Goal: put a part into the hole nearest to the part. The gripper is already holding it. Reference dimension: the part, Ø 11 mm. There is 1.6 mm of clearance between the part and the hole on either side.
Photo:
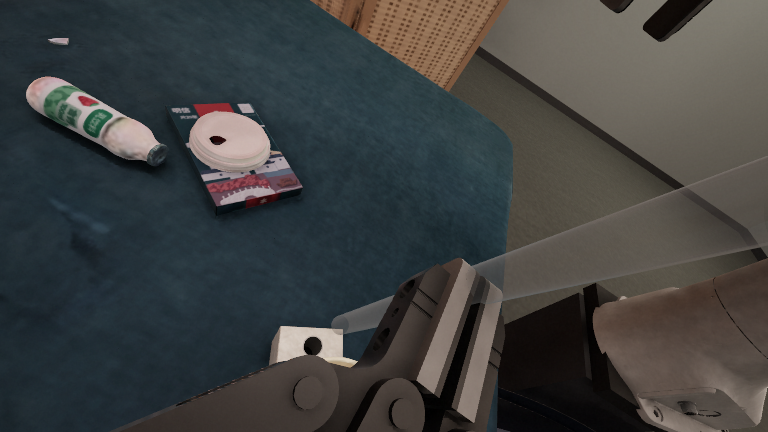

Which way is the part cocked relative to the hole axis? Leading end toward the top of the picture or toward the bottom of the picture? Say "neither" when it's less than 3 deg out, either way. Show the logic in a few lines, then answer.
Leading end at x=340, y=325
50 mm back along its center line: x=373, y=315
If it were straight, that would be at x=371, y=294
The difference has a component of 19.4 px toward the bottom of the picture
At about 2.01 px/mm, that's 19.4 / 2.01 = 9.7 mm
Its rear end leans asin(9.7 / 50) = 11° that way, so its leading end points toward the top of the picture
=> Up
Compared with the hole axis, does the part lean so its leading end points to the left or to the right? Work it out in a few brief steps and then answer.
Leading end at x=340, y=325
50 mm back along its center line: x=373, y=315
If it were straight, that would be at x=371, y=294
The difference has a component of 3.7 px to the right
At about 1.95 px/mm, that's 3.7 / 1.95 = 1.9 mm
Its rear end leans asin(1.9 / 50) = 2° that way, so its leading end points to the left
=> Left
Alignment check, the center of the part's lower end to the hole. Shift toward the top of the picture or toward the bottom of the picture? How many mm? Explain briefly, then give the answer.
Leading end at x=340, y=325, hole at x=312, y=346
Gap along the axis ≈ 71.3 mm
Pushed straight in, it lands at x=311, y=352
Its miss has a component of 6.5 px toward the bottom of the picture
Scale that way ≈ 1.37 px/mm
Offset = 6.5 / 1.37 = 4.7 mm
=> Up, 4.7 mm
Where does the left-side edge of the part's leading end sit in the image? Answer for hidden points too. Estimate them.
x=331, y=323
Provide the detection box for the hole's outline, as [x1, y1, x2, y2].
[303, 336, 321, 355]
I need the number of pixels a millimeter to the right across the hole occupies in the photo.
1.3
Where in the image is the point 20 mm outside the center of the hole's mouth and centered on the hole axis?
x=319, y=339
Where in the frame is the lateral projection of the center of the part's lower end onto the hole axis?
x=341, y=317
